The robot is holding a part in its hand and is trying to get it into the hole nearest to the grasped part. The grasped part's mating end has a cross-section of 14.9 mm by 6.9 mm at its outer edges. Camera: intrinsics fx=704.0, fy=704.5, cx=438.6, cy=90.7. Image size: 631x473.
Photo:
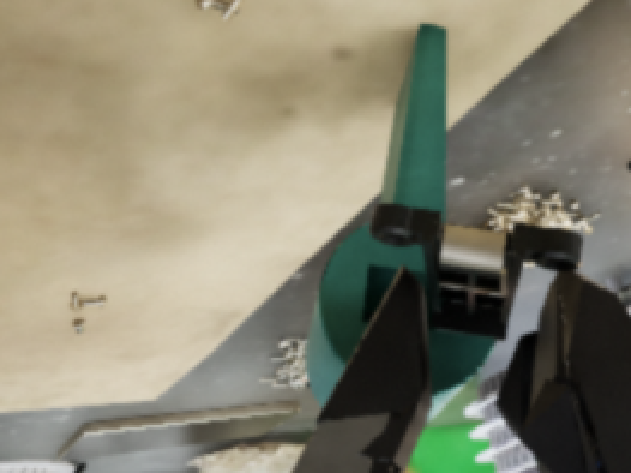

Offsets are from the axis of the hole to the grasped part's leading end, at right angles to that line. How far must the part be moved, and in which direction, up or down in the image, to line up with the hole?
6.1 mm up

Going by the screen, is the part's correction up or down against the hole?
The correction is up on the screen.

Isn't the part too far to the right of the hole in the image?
Yes

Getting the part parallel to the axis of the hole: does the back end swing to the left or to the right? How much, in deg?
14.3° right

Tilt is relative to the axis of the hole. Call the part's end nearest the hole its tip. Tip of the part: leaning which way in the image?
Right

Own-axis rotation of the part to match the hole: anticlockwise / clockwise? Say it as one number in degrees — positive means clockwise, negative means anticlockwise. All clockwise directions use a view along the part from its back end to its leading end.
-5.7

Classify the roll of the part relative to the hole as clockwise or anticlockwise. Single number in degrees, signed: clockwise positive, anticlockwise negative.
5.7

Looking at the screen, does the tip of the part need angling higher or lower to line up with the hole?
Lower

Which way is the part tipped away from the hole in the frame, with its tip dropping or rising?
rising

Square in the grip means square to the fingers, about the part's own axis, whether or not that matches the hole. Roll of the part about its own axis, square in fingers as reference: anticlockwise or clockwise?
clockwise

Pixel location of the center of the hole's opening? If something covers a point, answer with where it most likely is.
(412, 298)

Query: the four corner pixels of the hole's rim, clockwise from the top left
(368, 264), (460, 277), (458, 333), (361, 321)

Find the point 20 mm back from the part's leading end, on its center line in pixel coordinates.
(471, 293)

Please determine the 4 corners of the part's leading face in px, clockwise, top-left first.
(436, 295), (509, 306), (505, 341), (431, 329)

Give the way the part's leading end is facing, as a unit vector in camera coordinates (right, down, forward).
[0.03, 0.50, 0.87]

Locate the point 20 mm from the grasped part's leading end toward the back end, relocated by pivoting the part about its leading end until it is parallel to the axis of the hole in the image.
(499, 280)

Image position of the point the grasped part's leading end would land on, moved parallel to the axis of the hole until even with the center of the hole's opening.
(460, 330)

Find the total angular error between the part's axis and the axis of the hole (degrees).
15.9
